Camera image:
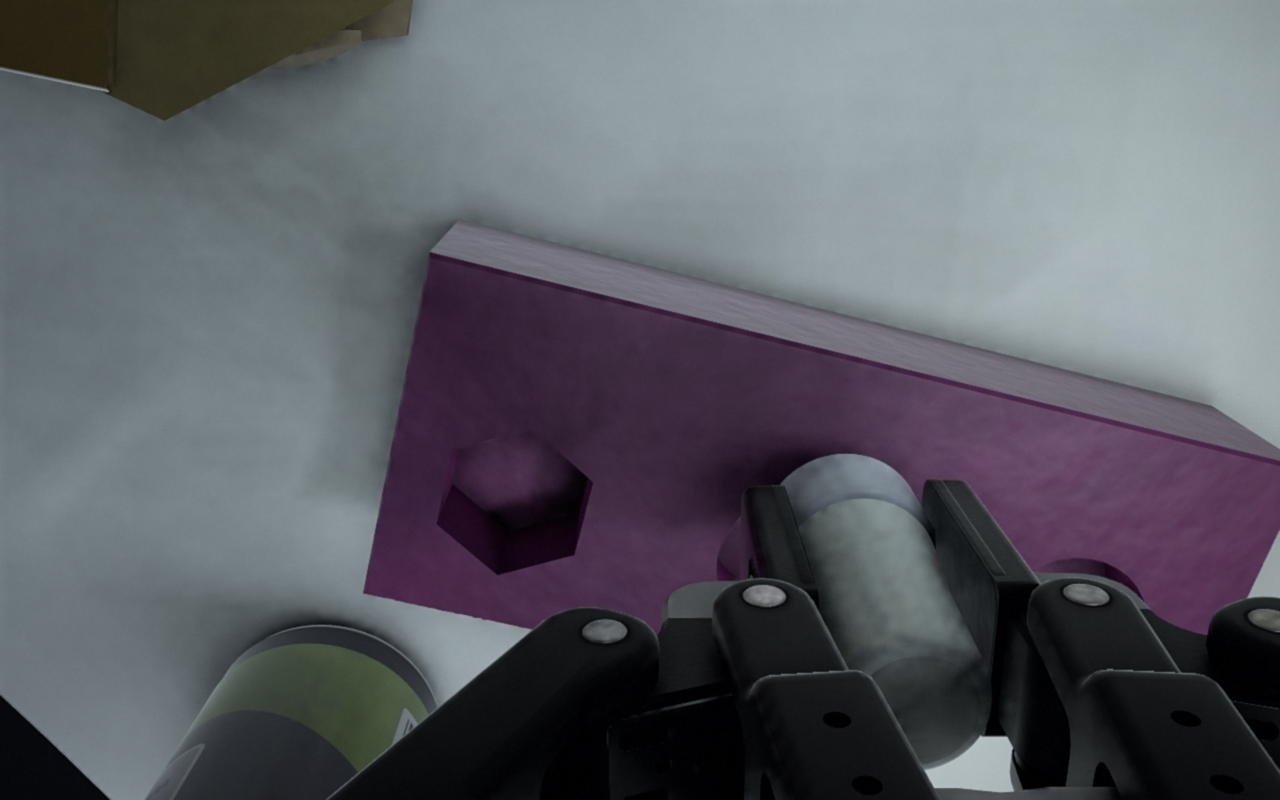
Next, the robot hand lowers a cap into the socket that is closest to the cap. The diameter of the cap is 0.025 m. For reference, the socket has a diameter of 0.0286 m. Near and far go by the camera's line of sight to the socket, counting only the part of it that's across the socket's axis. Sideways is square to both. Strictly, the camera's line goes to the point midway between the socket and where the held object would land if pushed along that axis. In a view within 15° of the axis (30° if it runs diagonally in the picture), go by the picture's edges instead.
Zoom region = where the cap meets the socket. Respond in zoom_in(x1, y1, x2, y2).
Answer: zoom_in(650, 250, 1200, 800)
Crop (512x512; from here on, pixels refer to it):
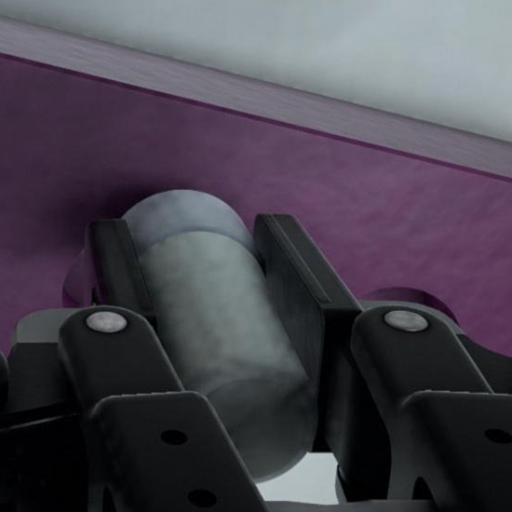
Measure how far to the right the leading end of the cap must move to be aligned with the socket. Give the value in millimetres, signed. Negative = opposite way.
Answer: -9.4
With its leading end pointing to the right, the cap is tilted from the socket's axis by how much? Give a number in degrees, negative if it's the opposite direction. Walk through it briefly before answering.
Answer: Leading end at (177, 255)
50 mm back along its center line: (245, 423)
If it were straight, that would be at (248, 421)
The difference has a component of 3.9 px to the left
At about 7.93 px/mm, that's 3.9 / 7.93 = 0.5 mm
Its rear end leans asin(0.5 / 50) = 1° that way, so its leading end points to the right
Final answer: +1
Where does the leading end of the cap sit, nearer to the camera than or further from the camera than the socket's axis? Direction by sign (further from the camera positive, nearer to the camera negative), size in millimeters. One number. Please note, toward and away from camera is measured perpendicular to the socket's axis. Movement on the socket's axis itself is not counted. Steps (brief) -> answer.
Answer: Leading end at (177, 255), socket at (136, 295)
Gap along the axis ≈ 13.9 mm
Pushed straight in, it lands at (164, 223)
Its miss has a component of 58.9 px nearer to the camera
Scale that way ≈ 4.8 px/mm
Offset = 58.9 / 4.8 = 12.3 mm
Final answer: -12.3
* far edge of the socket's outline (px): (159, 357)
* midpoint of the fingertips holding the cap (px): (185, 268)
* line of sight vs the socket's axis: 28°
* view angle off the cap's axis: 27°
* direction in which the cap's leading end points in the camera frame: [0.00, -0.32, 0.95]
